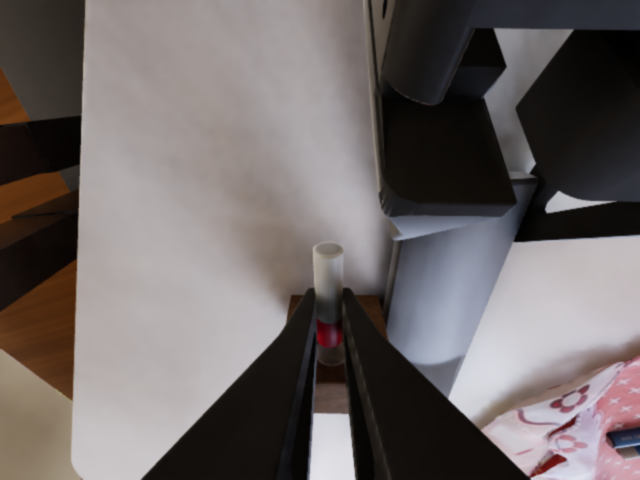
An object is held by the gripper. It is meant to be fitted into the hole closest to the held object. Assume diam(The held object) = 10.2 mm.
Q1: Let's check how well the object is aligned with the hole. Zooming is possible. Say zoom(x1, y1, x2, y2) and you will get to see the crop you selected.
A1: zoom(260, 250, 400, 390)
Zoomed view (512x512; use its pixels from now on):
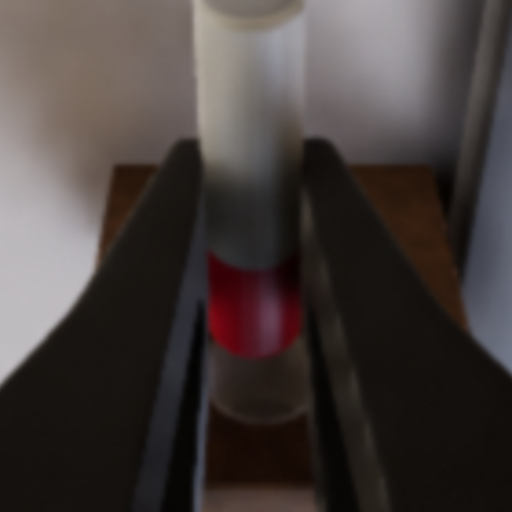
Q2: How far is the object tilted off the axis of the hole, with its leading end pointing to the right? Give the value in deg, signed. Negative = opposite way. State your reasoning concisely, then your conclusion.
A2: Leading end at x=255, y=330
30 mm back along its center line: x=251, y=117
If it were straight, that would be at x=252, y=116
The difference has a component of 1.2 px to the left
At about 10.17 px/mm, that's 1.2 / 10.17 = 0.1 mm
Its tail end leans asin(0.1 / 30) = 0° that way
Final answer: 0
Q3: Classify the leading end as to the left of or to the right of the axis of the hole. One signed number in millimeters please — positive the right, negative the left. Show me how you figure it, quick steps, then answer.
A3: Leading end at x=255, y=330, hole at x=262, y=370
Gap along the axis ≈ 4.7 mm
Pushed straight in, it lands at x=255, y=359
Its miss has a component of 6.3 px to the left
Scale that way ≈ 8.76 px/mm
Offset = 6.3 / 8.76 = 0.7 mm
Final answer: -0.7
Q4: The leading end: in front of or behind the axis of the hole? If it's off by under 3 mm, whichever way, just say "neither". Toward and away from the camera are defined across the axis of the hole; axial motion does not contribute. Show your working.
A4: Leading end at x=255, y=330, hole at x=262, y=370
Gap along the axis ≈ 4.7 mm
Pushed straight in, it lands at x=255, y=359
Its miss has a component of 11.0 px away from the viewer
Scale that way ≈ 7.24 px/mm
Offset = 11.0 / 7.24 = 1.5 mm
Final answer: neither
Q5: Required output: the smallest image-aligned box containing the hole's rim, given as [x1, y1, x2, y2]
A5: [206, 325, 317, 419]
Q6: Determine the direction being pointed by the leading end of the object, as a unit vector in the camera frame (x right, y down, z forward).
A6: [0.03, 0.87, 0.49]
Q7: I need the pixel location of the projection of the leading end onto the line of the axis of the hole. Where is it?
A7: x=261, y=341
